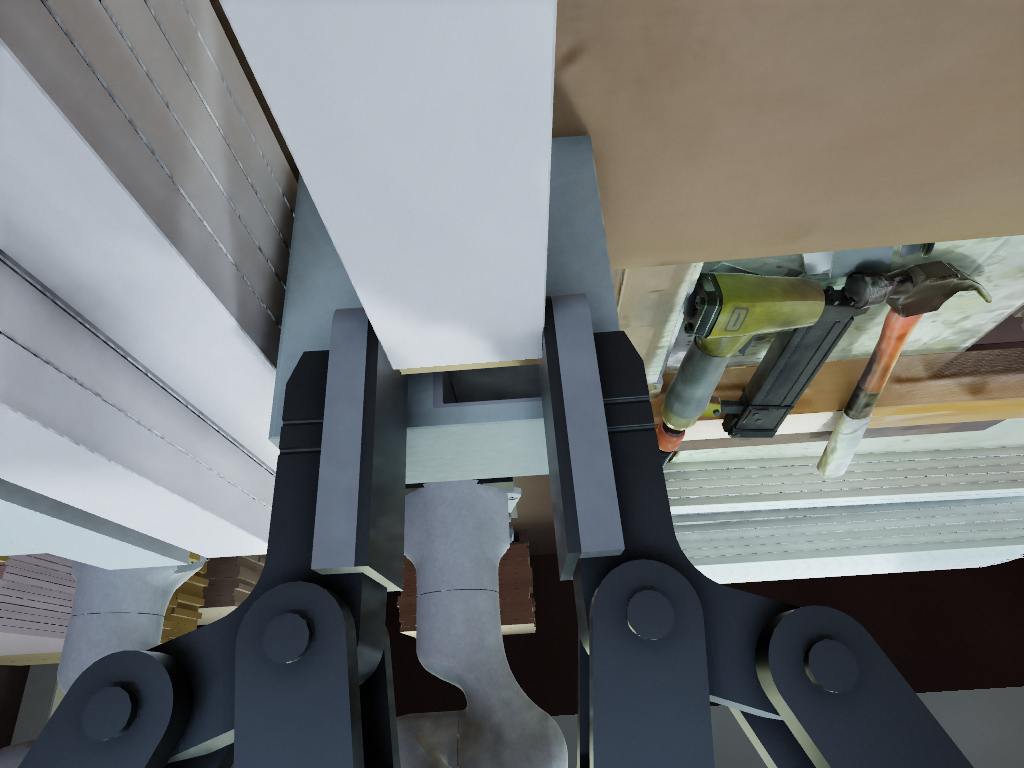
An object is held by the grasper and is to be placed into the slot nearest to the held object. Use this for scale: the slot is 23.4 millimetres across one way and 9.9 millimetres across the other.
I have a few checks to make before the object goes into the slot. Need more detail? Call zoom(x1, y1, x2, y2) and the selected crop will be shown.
zoom(190, 0, 770, 580)
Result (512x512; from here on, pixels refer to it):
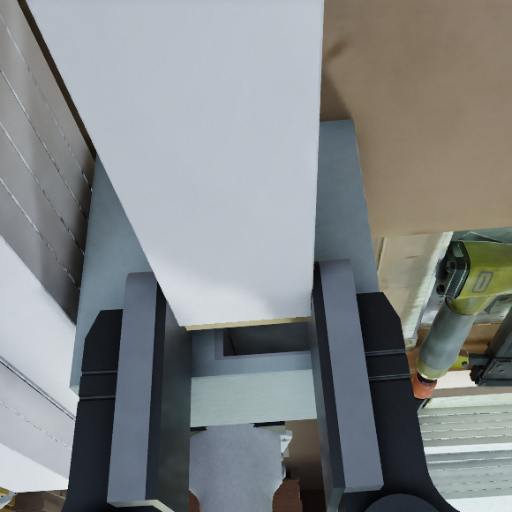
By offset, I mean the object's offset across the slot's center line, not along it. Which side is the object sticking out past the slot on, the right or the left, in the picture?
left
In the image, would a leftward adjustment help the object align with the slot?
No
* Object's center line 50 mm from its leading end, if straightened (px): (199, 84)
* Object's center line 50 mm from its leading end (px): (203, 94)
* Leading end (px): (247, 314)
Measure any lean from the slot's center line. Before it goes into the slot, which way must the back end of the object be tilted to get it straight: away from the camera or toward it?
The back end must be tilted 2° away from the camera.
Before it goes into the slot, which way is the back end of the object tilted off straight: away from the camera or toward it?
The back end is tilted 2° toward the camera.
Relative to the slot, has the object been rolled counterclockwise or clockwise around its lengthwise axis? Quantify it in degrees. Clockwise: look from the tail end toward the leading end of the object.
Counterclockwise, 1 degree
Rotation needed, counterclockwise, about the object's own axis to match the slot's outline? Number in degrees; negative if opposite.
-1
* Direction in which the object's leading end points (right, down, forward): [0.03, 0.40, 0.91]
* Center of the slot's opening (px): (281, 329)
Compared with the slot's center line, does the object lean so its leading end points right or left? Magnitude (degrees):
0 degrees
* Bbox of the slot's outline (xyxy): [222, 303, 343, 356]
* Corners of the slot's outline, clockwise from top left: (222, 311), (338, 303), (343, 348), (223, 356)
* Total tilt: 2 degrees
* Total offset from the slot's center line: 6.1 mm
